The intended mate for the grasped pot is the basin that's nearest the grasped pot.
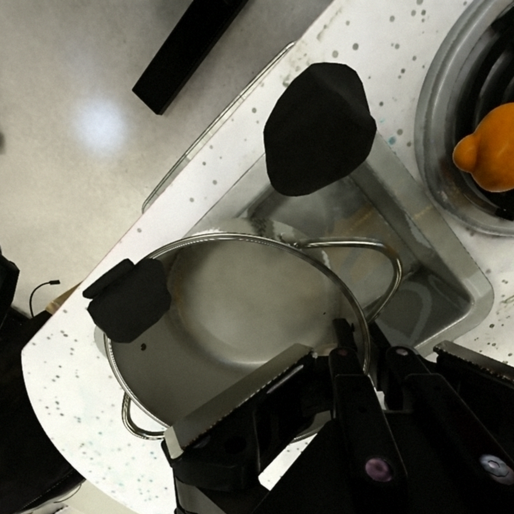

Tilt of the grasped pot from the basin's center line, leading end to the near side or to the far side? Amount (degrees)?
1° to the far side
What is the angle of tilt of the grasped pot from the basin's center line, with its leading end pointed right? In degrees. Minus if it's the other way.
-1
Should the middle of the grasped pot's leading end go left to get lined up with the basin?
no
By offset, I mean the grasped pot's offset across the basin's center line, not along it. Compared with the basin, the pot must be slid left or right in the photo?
Right
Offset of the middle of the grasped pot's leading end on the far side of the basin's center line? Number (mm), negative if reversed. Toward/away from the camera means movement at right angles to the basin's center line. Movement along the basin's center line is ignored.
-21.3
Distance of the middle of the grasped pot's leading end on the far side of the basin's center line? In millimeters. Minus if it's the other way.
-21.3
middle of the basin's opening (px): (284, 326)
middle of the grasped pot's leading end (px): (255, 298)
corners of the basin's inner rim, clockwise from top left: (105, 343), (335, 119), (481, 307), (254, 447)
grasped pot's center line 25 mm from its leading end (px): (250, 318)
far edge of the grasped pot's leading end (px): (246, 357)
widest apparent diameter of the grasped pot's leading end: 152 px
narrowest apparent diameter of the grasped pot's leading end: 132 px
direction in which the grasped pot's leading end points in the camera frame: [0.01, -0.38, 0.92]
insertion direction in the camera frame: [0.02, -0.40, 0.92]
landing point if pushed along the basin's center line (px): (256, 295)
